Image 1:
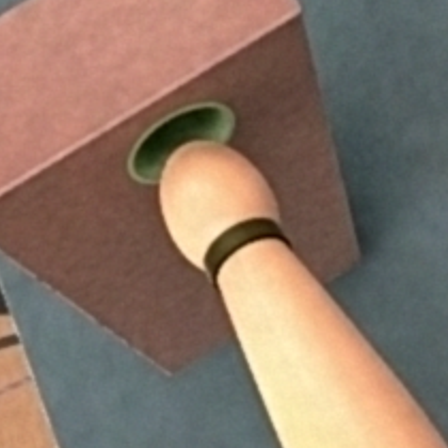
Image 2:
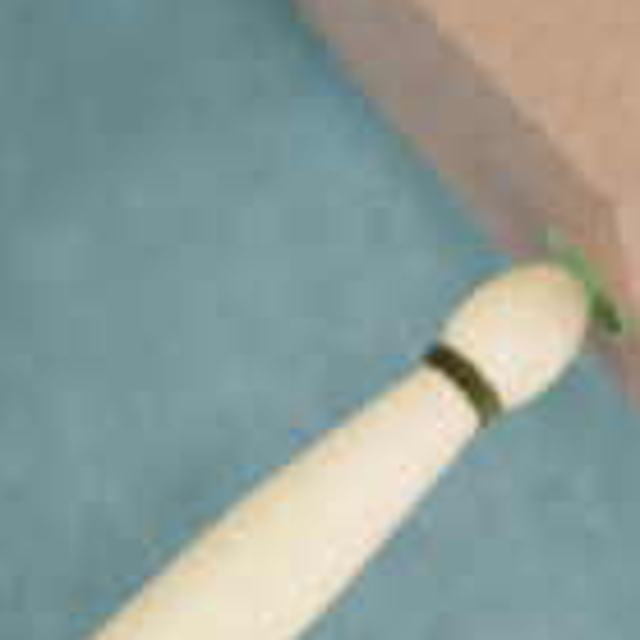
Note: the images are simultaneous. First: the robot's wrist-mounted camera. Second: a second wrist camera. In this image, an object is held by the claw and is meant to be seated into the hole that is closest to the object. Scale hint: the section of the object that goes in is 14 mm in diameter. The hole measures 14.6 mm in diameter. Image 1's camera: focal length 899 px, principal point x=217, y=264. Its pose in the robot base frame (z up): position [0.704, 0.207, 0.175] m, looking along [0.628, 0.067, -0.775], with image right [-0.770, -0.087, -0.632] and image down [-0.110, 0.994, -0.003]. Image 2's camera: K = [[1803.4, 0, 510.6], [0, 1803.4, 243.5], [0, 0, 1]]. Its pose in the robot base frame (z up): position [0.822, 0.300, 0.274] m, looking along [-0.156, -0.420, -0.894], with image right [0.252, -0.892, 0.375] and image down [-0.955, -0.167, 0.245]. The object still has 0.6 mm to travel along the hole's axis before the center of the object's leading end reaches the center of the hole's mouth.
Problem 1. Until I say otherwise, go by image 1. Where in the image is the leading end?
x=186, y=154

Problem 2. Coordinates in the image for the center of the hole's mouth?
x=182, y=145

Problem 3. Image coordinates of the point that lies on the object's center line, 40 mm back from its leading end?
x=327, y=390

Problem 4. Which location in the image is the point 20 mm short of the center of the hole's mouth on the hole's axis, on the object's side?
x=253, y=264

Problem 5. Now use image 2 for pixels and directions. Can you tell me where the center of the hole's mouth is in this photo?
x=586, y=286

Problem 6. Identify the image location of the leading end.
x=574, y=279

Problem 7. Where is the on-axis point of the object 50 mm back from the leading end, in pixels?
x=268, y=567

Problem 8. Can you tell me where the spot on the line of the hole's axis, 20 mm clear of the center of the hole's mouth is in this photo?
x=449, y=377

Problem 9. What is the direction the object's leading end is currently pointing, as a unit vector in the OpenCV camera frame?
[0.70, -0.64, 0.31]

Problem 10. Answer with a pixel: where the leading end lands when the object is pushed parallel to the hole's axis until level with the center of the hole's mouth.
x=578, y=276

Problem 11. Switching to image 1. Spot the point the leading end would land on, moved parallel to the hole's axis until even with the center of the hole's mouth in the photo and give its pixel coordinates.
x=184, y=151

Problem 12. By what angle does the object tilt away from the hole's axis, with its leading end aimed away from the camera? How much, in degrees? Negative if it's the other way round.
11.2

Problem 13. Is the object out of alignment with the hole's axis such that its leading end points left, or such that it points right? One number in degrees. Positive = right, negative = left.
0.1

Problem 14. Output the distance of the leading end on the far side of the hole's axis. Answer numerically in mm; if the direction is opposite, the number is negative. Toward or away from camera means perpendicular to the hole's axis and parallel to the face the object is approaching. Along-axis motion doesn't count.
2

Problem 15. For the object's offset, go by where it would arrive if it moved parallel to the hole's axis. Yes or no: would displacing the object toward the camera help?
Yes
